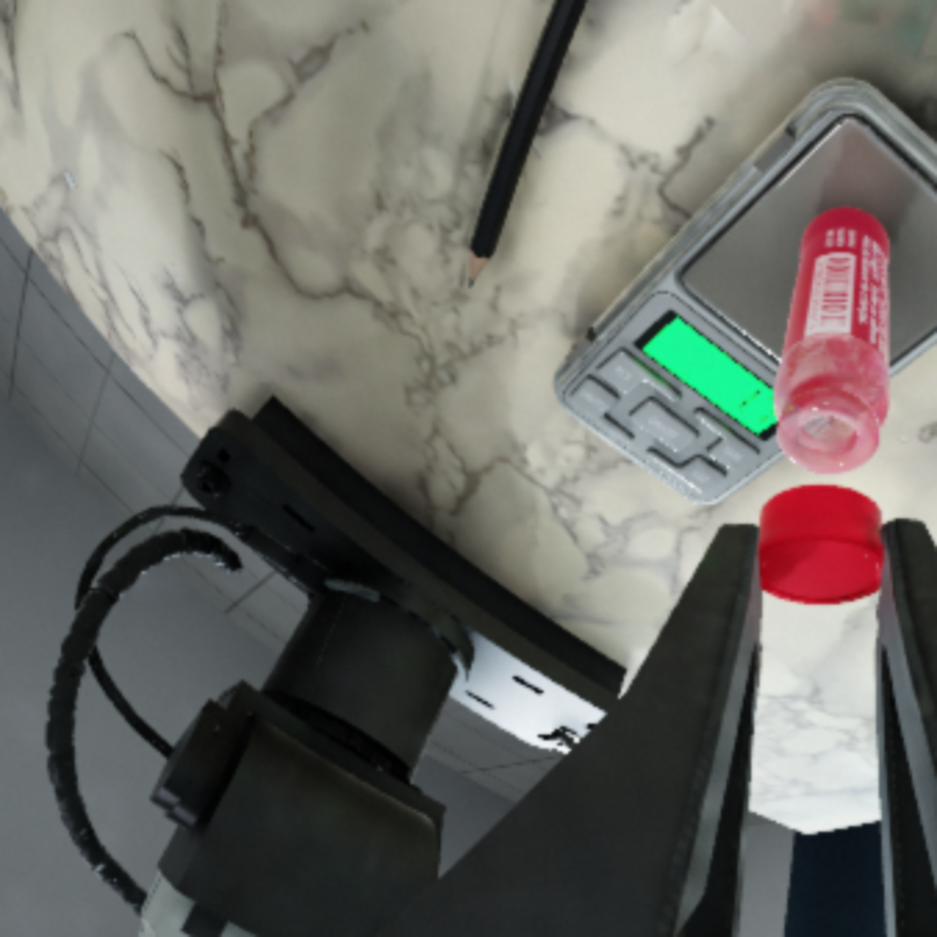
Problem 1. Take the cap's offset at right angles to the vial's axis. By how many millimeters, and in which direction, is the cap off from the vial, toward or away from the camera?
3 mm toward the camera

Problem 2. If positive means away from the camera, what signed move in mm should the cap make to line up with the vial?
+3 mm

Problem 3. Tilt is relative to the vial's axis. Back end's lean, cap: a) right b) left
a

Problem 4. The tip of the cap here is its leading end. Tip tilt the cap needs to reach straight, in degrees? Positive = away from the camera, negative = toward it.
+8°
